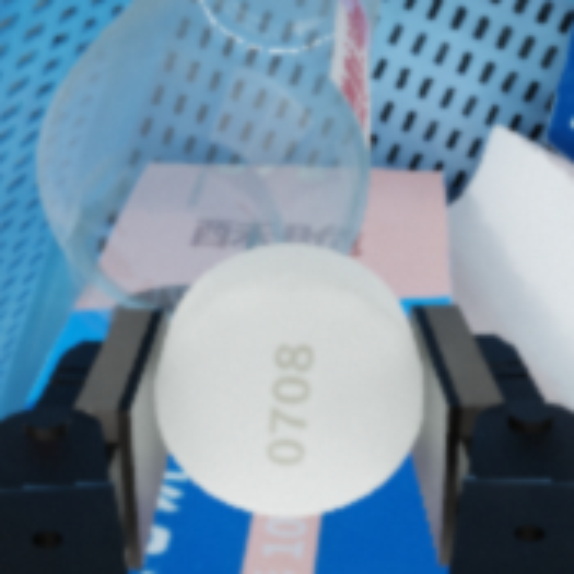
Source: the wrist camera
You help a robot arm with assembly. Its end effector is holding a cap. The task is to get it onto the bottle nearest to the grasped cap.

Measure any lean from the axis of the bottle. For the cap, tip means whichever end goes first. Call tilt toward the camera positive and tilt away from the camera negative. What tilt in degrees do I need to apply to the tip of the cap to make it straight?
+15°
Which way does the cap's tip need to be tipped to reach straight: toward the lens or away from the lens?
Toward the lens, by 15°.
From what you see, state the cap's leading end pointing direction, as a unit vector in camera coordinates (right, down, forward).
[0.02, -0.12, 0.99]
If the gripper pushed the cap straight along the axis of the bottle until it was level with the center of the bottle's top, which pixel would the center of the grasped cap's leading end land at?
(292, 337)
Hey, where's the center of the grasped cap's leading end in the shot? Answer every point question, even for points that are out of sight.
(289, 357)
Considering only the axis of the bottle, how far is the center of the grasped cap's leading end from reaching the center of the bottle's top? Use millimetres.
4.9 mm
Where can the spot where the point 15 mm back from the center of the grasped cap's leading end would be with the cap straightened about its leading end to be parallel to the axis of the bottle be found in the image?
(277, 423)
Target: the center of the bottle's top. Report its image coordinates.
(158, 287)
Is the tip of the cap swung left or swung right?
It's swung left.
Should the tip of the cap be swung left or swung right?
It should be swung right.
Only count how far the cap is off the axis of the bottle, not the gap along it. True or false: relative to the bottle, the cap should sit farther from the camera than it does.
False
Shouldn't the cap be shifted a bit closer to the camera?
Yes
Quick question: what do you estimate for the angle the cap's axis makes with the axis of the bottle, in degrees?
15°
